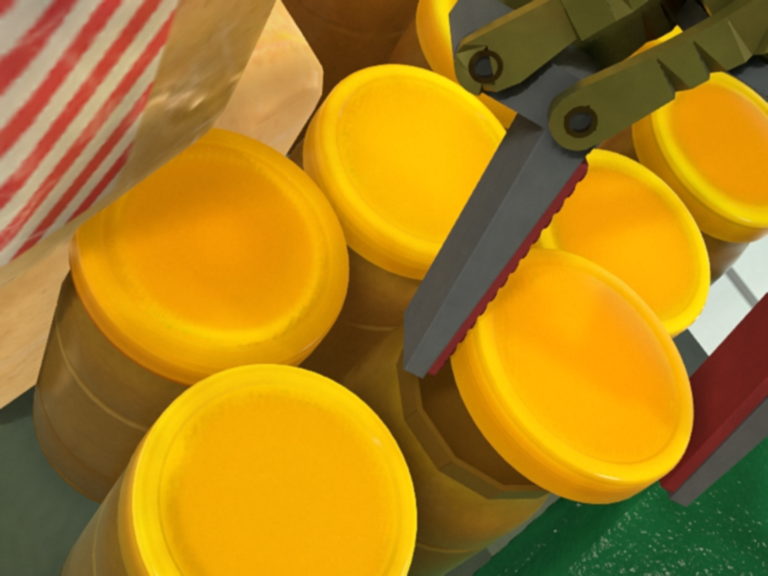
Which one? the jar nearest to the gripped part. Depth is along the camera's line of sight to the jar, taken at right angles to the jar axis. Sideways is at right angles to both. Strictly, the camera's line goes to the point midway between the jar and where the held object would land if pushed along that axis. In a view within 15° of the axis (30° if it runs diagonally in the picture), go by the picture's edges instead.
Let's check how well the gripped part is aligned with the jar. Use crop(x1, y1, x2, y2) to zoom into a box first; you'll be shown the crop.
crop(270, 126, 720, 576)
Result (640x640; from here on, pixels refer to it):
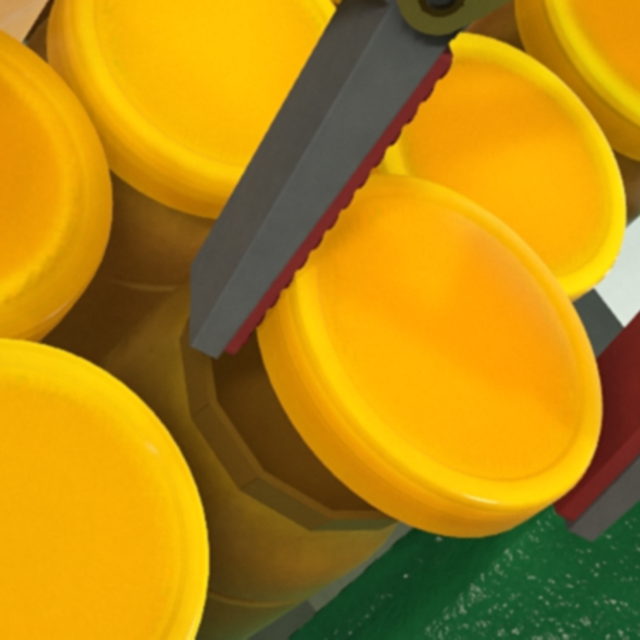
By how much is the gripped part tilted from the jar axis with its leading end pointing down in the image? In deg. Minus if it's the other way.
3
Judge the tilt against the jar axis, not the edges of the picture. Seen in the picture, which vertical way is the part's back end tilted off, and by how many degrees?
Up, 3°
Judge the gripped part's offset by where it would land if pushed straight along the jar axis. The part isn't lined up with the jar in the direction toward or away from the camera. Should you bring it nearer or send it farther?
Nearer
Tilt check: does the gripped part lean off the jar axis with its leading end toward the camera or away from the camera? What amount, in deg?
Toward, 7 deg
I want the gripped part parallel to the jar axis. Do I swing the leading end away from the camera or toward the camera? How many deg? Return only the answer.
Away, 7 deg
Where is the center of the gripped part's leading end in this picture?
(415, 359)
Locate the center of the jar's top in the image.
(340, 367)
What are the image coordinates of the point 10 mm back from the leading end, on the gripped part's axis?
(454, 330)
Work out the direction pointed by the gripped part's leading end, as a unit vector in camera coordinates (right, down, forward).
[-0.46, 0.52, 0.72]
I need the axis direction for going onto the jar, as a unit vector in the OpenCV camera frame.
[-0.41, 0.43, 0.80]
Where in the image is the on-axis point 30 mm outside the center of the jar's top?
(443, 295)
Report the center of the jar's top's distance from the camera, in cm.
24.0 cm
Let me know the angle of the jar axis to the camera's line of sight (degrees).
38 deg
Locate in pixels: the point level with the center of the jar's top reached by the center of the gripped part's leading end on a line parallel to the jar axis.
(369, 390)
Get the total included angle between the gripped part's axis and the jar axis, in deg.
7 deg
